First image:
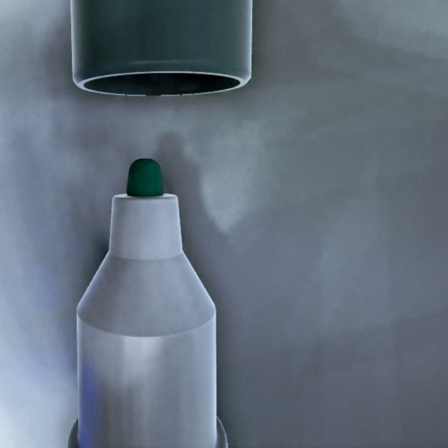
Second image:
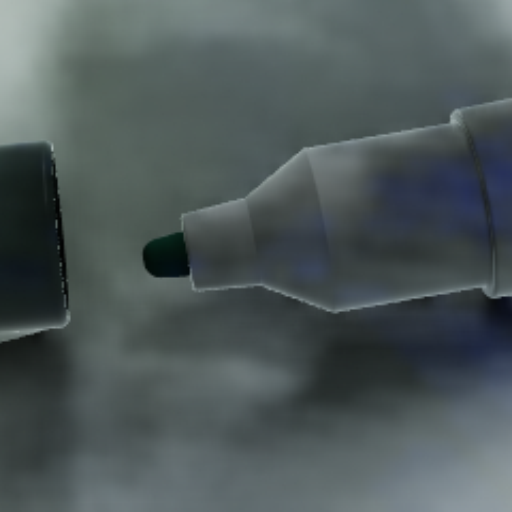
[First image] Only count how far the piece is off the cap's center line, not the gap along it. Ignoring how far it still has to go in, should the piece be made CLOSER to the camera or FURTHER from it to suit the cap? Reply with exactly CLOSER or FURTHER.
CLOSER

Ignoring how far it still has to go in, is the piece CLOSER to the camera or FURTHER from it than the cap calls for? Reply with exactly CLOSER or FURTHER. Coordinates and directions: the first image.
FURTHER

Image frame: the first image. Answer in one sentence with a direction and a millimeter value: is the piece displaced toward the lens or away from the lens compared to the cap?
It is displaced 2.9 mm away from the lens.

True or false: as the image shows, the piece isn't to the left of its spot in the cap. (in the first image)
False

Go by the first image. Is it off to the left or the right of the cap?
left

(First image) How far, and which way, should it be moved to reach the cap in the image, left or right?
1.7 mm right

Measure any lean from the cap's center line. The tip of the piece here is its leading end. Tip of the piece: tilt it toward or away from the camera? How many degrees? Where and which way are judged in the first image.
Toward, 4°
